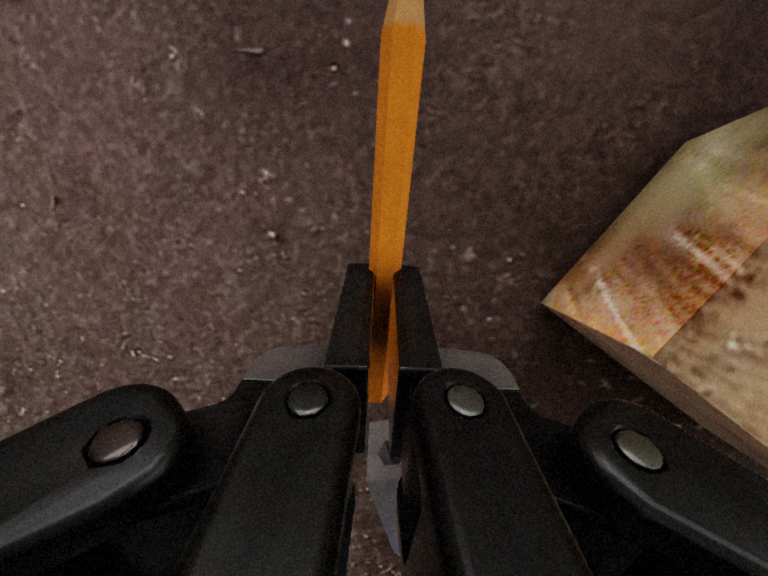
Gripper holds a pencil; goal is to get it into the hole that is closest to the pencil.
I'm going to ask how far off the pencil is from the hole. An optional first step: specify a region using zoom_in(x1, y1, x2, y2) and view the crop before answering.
zoom_in(240, 340, 440, 540)
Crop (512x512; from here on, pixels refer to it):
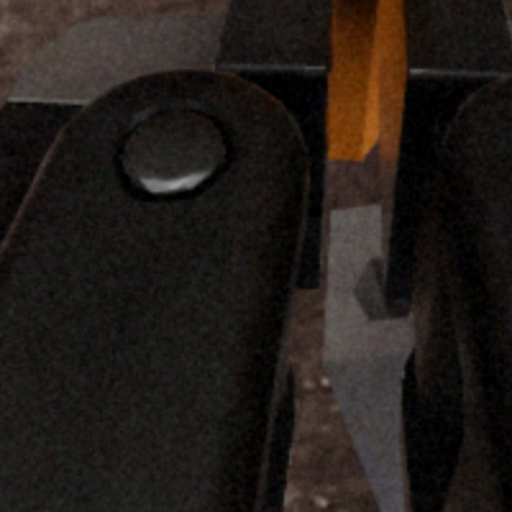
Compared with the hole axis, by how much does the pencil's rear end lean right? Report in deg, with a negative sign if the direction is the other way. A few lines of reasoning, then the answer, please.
Leading end at (345, 137)
10 mm back along its center line: (350, 75)
If it were straight, that would be at (327, 75)
The difference has a component of 22.6 px right
At about 8.82 px/mm, that's 22.6 / 8.82 = 2.6 mm
Its rear end leans asin(2.6 / 10) = 15° that way, so its leading end points left
Answer: 15
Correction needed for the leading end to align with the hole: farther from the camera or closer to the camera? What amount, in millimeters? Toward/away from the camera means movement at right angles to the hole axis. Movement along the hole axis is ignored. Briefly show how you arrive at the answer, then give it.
Leading end at (345, 137), hole at (388, 286)
Gap along the axis ≈ 25.9 mm
Pushed straight in, it lands at (386, 271)
Its miss has a component of 15.5 px farther from the camera
Scale that way ≈ 6.78 px/mm
Offset = 15.5 / 6.78 = 2.3 mm
Answer: closer, 2.3 mm
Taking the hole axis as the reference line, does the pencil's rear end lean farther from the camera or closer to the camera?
closer
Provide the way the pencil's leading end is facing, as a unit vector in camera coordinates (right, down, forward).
[-0.07, 0.87, 0.49]
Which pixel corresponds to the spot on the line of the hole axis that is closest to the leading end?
(347, 152)
